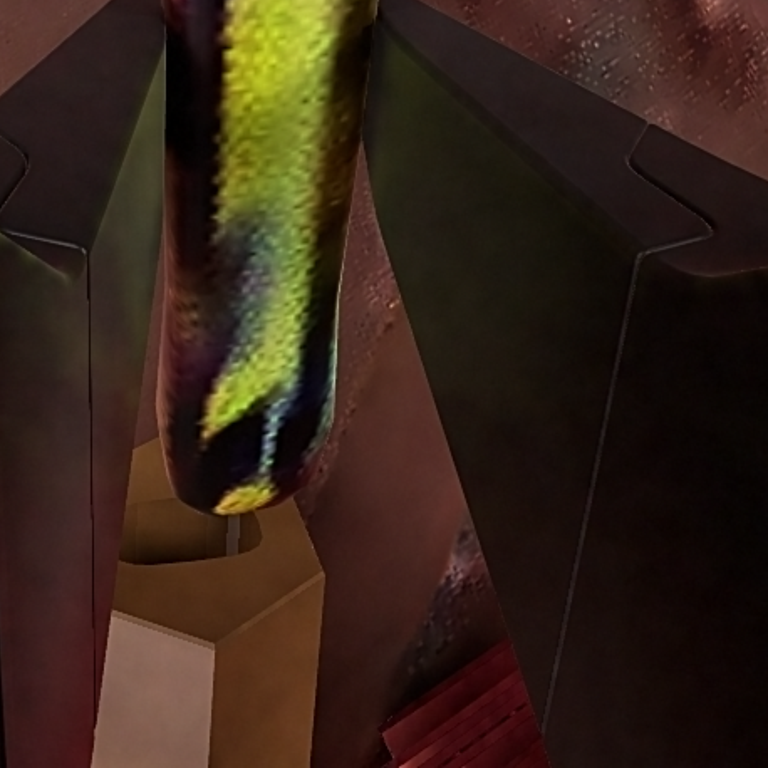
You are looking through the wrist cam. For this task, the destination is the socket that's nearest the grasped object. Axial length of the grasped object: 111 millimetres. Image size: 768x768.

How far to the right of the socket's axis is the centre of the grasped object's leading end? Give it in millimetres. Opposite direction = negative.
6.7

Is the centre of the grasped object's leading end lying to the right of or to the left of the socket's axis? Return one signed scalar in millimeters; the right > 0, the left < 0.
6.7

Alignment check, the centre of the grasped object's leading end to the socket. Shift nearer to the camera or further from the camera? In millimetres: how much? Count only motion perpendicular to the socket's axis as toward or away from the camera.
further, 13.9 mm

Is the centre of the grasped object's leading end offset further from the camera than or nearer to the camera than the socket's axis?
nearer

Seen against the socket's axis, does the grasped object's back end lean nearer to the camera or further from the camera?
nearer
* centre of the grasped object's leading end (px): (239, 495)
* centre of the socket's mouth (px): (182, 528)
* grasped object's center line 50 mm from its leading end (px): (259, 176)
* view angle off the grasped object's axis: 34°
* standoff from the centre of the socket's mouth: 16.8 mm
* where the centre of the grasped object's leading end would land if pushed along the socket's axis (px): (231, 616)
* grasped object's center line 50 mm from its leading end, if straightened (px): (264, 94)
